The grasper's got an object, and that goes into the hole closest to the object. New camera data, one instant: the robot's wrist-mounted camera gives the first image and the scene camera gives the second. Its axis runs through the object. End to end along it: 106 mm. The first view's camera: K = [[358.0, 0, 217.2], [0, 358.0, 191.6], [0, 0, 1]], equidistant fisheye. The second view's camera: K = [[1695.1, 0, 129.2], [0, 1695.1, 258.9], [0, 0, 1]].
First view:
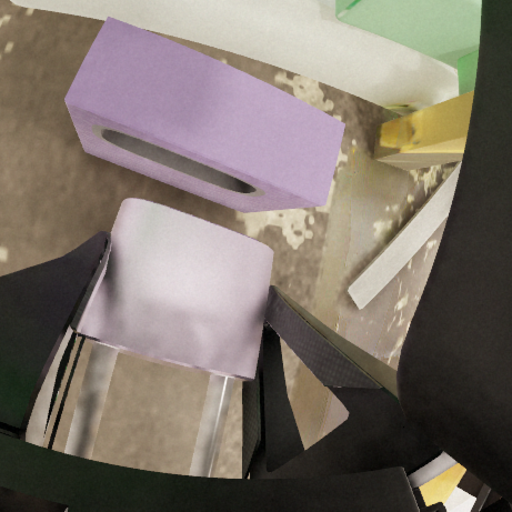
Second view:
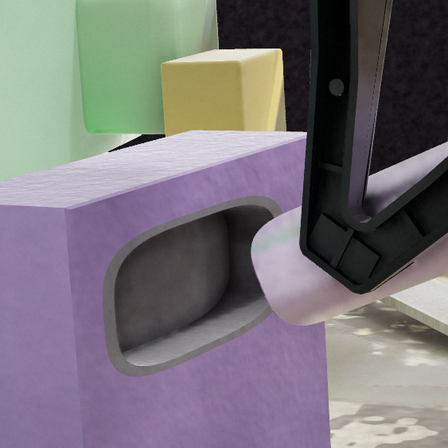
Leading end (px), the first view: [198, 229]
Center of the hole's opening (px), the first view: [178, 163]
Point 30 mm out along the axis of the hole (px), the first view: [148, 246]
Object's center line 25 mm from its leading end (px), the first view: [181, 300]
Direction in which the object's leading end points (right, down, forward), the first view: [0.19, -0.82, 0.53]
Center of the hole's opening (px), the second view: [203, 281]
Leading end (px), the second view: [327, 256]
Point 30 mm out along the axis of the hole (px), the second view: [347, 292]
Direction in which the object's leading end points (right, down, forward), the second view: [-0.73, 0.33, 0.61]
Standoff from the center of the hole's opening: 19.0 mm
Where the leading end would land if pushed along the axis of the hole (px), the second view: [239, 251]
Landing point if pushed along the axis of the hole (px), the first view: [216, 176]

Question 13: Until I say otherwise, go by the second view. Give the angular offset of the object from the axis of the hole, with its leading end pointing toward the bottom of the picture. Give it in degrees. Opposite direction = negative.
+22

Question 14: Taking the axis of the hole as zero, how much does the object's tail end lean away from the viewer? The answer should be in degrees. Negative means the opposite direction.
-6

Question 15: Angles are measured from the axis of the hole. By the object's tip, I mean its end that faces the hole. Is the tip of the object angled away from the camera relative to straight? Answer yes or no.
yes

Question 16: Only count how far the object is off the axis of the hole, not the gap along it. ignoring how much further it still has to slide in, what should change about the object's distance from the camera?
make it closer

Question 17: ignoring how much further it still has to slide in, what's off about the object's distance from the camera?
it's too far
